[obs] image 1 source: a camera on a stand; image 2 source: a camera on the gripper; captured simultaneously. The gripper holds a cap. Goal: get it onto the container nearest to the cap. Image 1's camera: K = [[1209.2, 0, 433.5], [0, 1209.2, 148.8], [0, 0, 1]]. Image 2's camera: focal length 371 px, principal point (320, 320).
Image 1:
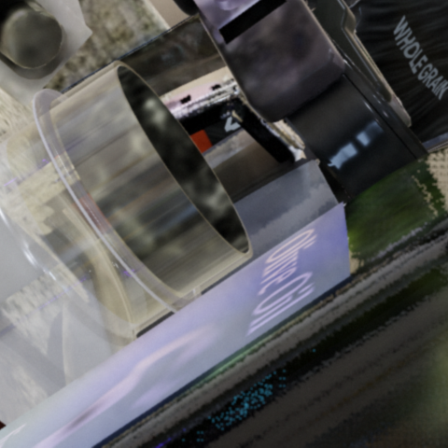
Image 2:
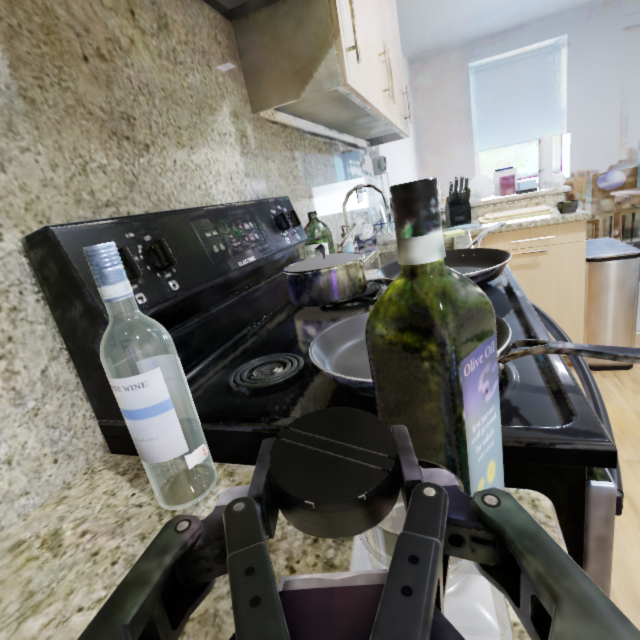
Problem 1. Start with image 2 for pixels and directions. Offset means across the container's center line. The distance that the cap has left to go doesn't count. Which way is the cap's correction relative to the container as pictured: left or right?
Right

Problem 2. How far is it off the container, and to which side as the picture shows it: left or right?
32.7 mm to the left

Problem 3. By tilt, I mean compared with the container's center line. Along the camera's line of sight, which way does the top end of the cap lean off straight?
Toward the camera

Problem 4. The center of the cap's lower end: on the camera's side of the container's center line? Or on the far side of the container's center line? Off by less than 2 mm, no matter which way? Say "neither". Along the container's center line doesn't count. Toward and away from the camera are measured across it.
camera's side

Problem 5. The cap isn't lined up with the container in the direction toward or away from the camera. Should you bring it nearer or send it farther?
Farther

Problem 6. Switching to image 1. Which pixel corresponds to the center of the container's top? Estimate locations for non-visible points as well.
(185, 159)

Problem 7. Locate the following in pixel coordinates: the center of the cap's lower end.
(313, 148)

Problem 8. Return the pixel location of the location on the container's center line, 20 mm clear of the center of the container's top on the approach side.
(262, 107)

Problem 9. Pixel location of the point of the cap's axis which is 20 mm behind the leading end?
(376, 94)

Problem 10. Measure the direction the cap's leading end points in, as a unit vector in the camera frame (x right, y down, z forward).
[-0.76, 0.65, -0.05]

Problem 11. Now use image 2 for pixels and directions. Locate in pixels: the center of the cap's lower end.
(337, 480)

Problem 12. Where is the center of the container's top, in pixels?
(410, 493)

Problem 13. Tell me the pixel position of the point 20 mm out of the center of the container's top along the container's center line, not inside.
(405, 459)

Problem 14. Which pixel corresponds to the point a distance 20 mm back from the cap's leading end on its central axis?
(331, 447)

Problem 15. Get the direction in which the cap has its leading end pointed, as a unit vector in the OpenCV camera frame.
[0.14, 0.90, 0.41]

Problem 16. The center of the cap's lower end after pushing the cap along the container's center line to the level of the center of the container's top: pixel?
(345, 518)

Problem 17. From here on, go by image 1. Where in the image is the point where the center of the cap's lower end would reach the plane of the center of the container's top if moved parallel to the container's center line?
(237, 198)

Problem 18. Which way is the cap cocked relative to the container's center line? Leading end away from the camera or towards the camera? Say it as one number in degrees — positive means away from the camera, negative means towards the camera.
-2

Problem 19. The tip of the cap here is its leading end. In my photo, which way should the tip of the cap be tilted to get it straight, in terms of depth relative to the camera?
Away from the camera
